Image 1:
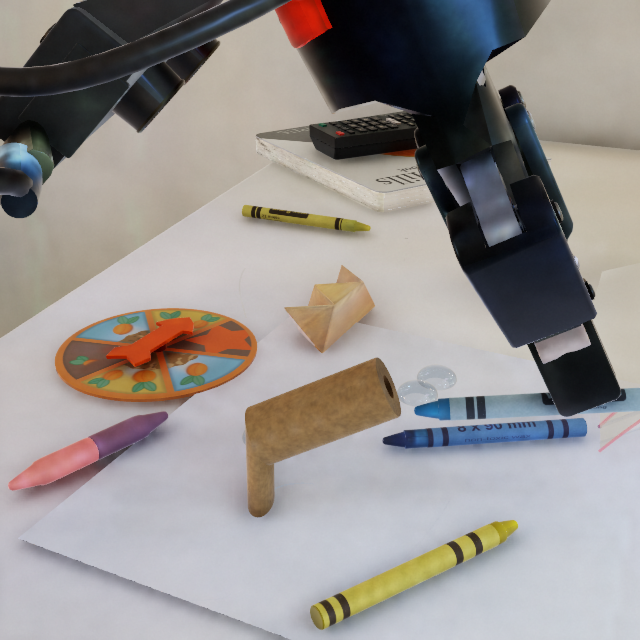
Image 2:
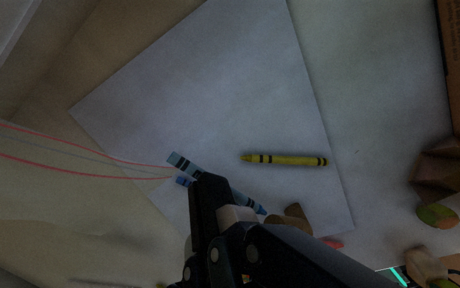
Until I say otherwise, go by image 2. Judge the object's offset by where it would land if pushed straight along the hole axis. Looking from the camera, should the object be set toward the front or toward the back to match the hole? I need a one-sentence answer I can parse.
It should be set toward the front.
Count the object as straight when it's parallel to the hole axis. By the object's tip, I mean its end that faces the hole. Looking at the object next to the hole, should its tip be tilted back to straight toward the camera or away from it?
Its tip should be tilted back away from the camera.
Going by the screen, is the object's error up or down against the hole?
The error is up on the screen.
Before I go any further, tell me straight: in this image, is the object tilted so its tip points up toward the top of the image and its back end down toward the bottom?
No
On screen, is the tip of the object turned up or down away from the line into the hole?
down
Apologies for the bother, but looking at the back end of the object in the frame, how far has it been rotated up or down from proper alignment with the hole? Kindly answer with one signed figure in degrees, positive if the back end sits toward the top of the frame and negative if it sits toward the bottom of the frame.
+17°
